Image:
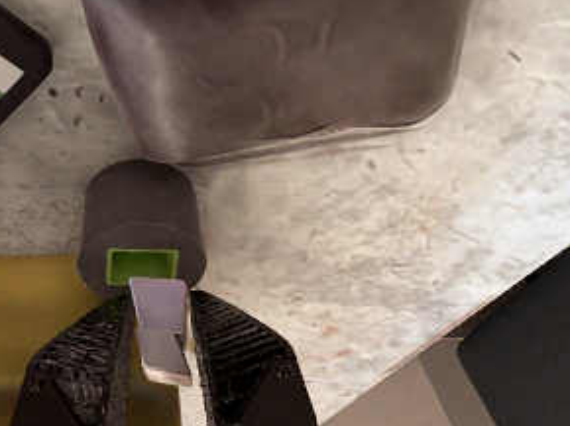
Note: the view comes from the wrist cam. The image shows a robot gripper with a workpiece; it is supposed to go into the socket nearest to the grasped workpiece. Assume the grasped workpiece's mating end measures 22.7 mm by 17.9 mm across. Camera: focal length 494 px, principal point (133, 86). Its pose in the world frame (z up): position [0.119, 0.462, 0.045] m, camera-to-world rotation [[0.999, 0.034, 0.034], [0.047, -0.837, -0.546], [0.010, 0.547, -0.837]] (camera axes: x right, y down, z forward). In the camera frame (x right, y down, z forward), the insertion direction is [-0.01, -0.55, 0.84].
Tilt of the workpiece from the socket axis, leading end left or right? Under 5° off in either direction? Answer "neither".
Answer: right
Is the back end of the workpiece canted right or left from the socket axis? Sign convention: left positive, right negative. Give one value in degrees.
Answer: +8.3
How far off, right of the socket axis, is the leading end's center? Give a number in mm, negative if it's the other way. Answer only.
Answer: +6.6
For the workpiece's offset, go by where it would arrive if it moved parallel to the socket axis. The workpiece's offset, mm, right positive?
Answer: 6.6 mm
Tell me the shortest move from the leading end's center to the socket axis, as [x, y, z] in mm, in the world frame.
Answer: [-6.8, 1.2, 0.0]
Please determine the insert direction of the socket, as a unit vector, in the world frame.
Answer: [0.00, 0.00, -1.00]
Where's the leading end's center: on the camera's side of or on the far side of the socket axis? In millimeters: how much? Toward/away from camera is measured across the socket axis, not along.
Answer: 1.9 mm to the far side
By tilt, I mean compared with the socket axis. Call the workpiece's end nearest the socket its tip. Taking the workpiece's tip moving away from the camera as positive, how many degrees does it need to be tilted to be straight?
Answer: 9.0°
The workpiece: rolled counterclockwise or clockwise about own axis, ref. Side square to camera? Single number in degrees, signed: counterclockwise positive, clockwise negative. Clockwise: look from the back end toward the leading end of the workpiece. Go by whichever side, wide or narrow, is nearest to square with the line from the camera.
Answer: +6.7
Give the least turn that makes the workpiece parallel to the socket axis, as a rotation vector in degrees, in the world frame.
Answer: [-10, 8, 0]
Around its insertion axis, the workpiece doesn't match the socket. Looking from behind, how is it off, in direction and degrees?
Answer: Counter-clockwise by 8.4°
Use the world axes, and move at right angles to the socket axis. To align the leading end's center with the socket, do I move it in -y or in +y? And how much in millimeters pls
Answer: 1.2 mm +y
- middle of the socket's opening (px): (141, 268)
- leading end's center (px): (159, 288)
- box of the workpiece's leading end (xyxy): [129, 275, 188, 300]
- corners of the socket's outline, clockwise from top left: (111, 251), (174, 252), (170, 283), (110, 282)
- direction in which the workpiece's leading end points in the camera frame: [0.13, -0.67, 0.73]
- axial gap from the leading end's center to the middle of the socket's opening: 8.2 mm
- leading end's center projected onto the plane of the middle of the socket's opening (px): (158, 270)
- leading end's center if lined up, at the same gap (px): (142, 285)
